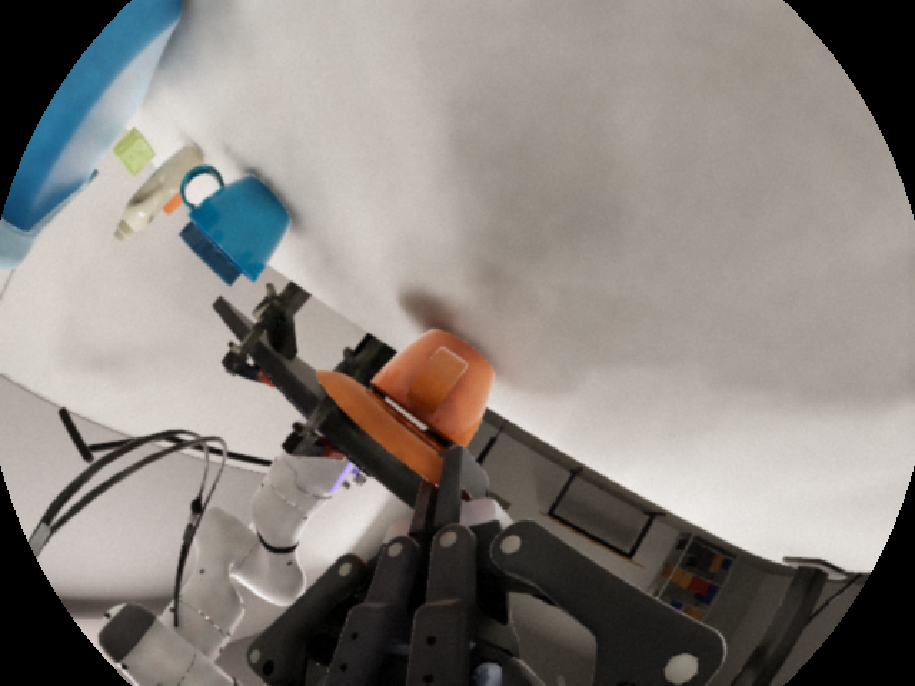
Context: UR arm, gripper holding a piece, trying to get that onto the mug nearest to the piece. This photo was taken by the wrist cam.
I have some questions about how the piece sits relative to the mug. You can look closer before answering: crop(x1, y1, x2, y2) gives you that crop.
crop(330, 330, 520, 520)
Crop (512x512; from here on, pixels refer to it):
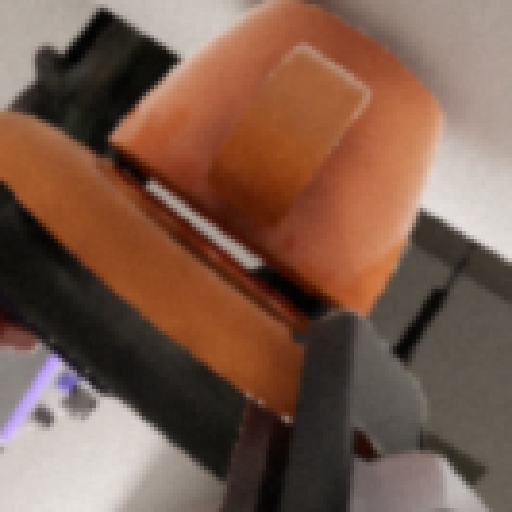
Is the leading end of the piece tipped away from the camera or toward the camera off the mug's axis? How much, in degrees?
Toward, 3 degrees
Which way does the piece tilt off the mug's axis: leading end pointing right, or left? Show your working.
Leading end at (217, 251)
10 mm back along its center line: (182, 295)
If it were straight, that would be at (184, 297)
The difference has a component of 3.1 px left
At about 5.76 px/mm, that's 3.1 / 5.76 = 0.5 mm
Its back end leans asin(0.5 / 10) = 3° that way, so its leading end points right
So: Right
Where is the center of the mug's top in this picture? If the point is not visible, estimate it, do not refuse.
(232, 234)
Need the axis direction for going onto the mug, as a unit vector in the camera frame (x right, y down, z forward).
[0.57, -0.77, 0.29]
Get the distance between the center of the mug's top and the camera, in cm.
16.7 cm
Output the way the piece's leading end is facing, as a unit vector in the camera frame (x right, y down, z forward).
[0.61, -0.75, 0.23]
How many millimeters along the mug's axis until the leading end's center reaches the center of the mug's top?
4.2 mm
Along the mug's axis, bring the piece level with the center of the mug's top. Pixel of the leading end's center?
(232, 232)
